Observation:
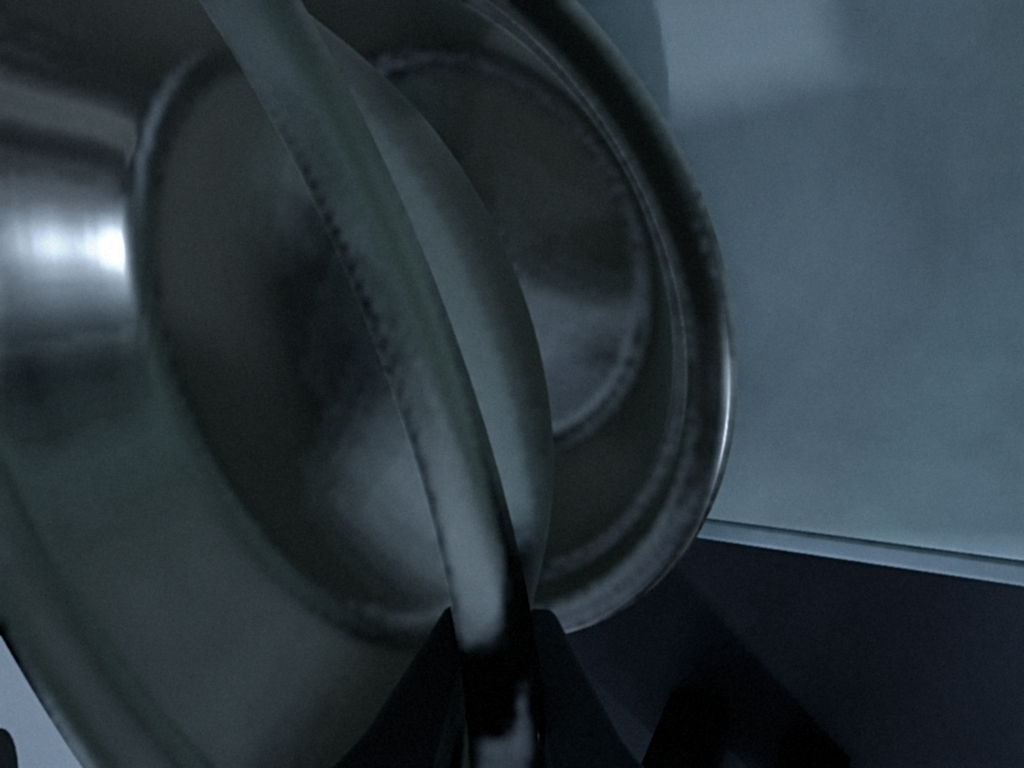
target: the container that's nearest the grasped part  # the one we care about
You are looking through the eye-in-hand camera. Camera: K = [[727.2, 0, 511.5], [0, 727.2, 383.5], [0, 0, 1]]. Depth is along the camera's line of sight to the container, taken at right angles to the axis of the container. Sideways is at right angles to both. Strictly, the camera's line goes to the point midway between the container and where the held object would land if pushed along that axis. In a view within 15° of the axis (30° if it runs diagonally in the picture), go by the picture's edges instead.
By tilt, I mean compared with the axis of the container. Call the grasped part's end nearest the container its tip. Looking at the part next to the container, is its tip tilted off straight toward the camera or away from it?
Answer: Its tip is tilted off toward the camera.
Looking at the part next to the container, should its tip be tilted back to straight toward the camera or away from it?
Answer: Its tip should be tilted back away from the camera.
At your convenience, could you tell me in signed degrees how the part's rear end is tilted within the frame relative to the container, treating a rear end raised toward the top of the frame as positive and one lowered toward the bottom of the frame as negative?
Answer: +10°
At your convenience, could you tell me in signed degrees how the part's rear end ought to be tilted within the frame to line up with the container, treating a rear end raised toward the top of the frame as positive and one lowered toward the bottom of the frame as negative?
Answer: -10°
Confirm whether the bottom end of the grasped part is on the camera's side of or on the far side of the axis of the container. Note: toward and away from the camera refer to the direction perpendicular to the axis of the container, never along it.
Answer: camera's side
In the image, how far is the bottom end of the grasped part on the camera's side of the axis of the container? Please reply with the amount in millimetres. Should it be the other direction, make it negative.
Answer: 23.5
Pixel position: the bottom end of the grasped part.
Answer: (312, 369)
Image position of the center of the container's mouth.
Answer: (343, 339)
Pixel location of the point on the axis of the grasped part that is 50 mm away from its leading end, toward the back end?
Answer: (129, 435)
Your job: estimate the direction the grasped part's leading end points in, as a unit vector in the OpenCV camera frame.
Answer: [0.61, -0.31, 0.73]
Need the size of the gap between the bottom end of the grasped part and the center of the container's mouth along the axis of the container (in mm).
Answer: 35.3 mm
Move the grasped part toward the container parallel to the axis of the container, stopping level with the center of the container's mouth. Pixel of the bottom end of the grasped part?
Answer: (391, 320)
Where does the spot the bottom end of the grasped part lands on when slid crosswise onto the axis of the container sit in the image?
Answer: (264, 387)
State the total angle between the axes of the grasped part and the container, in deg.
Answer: 11 deg
